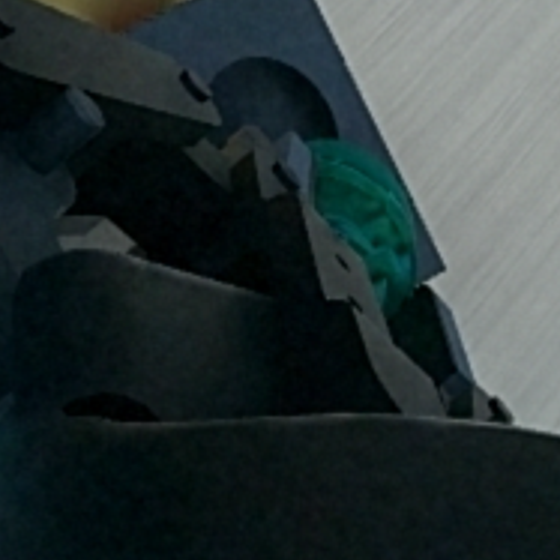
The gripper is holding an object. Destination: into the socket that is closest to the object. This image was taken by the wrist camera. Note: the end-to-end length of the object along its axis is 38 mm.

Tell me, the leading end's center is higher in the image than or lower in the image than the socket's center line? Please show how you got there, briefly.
Leading end at (338, 220), socket at (268, 135)
Gap along the axis ≈ 33.5 mm
Pushed straight in, it lands at (316, 187)
Its miss has a component of 52.5 px down in the image
Scale that way ≈ 4.16 px/mm
Offset = 52.5 / 4.16 = 12.6 mm
Answer: lower
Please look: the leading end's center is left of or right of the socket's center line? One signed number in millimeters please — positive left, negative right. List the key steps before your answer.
Leading end at (338, 220), socket at (268, 135)
Gap along the axis ≈ 33.5 mm
Pushed straight in, it lands at (316, 187)
Its miss has a component of 48.1 px right
Scale that way ≈ 4.22 px/mm
Offset = 48.1 / 4.22 = 11.4 mm
Answer: -11.4
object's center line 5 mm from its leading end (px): (337, 228)
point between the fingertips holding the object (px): (328, 264)
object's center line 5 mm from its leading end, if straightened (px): (342, 226)
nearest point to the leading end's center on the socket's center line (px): (281, 161)
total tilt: 11 degrees
